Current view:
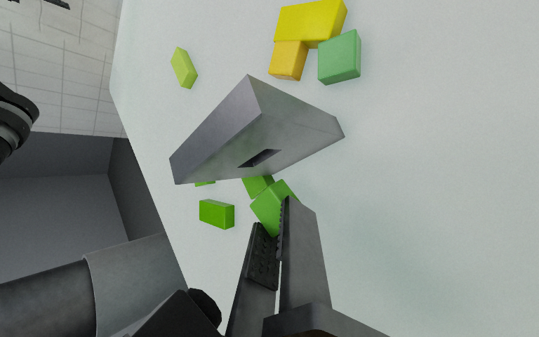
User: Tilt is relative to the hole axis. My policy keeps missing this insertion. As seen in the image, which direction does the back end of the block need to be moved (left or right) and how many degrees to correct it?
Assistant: Left, 18.0 degrees

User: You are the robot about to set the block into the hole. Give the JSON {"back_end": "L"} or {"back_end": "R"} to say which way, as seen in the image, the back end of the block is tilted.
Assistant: {"back_end": "R"}

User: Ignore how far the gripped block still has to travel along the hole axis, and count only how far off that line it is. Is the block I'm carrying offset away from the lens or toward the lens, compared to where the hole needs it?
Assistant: It's offset away from the lens.

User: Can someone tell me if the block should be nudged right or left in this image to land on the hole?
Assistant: It should be nudged right.

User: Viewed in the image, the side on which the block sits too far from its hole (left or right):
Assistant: Left

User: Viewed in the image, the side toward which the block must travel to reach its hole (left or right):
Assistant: Right
